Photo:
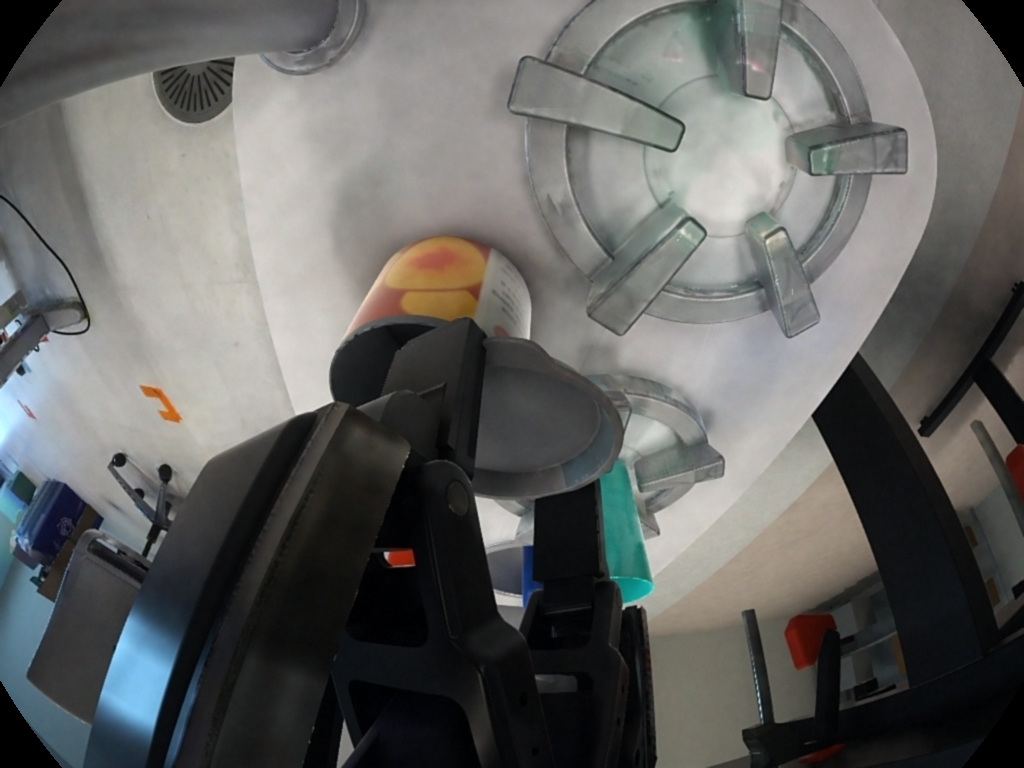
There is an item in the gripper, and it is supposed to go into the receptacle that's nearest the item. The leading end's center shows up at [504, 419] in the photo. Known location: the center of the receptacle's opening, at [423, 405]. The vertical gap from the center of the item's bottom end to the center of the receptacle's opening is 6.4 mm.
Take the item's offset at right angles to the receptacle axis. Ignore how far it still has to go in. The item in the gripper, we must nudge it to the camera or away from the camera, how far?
Away from the camera, 7.4 mm.
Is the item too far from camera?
No
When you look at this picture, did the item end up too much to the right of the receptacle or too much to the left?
right
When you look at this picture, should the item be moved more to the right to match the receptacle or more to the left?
left
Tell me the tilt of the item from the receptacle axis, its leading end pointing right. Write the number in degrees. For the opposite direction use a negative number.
0
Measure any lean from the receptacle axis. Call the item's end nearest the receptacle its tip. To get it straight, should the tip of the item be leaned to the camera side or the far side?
Lean it 4° to the far side.
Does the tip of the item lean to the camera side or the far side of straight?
It leans to the camera side, by 4°.
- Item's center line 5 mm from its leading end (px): [503, 433]
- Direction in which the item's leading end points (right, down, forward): [0.06, -0.73, 0.68]
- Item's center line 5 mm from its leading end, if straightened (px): [503, 432]
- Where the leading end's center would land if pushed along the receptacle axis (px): [505, 403]
